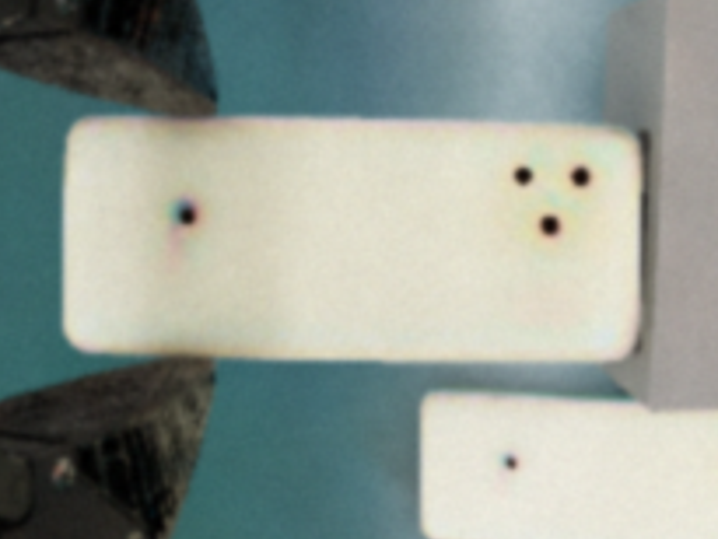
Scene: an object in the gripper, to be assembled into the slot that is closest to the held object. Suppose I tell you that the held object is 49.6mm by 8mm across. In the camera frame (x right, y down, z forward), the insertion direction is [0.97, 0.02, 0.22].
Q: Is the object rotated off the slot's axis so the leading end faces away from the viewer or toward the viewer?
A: toward
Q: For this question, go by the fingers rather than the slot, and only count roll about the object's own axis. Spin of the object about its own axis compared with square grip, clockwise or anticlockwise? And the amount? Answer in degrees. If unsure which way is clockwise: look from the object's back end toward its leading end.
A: 0 degrees
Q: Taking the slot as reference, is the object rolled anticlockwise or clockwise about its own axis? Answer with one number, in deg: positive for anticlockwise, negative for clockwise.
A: 5
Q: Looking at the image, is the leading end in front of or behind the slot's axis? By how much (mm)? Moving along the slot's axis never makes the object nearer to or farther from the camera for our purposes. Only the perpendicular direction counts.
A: Can't tell exactly from this view: somewhere between 16.0 mm in front and 4.0 mm in front. I'd look again from closer, or from another side.
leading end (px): (638, 243)
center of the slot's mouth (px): (639, 244)
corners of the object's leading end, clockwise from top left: (635, 139), (643, 135), (640, 351), (631, 347)
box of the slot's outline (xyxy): [628, 130, 650, 360]
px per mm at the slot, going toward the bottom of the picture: 4.5
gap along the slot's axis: 2.7 mm
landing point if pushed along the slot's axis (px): (650, 243)
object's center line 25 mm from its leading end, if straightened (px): (522, 241)
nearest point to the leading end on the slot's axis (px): (628, 244)
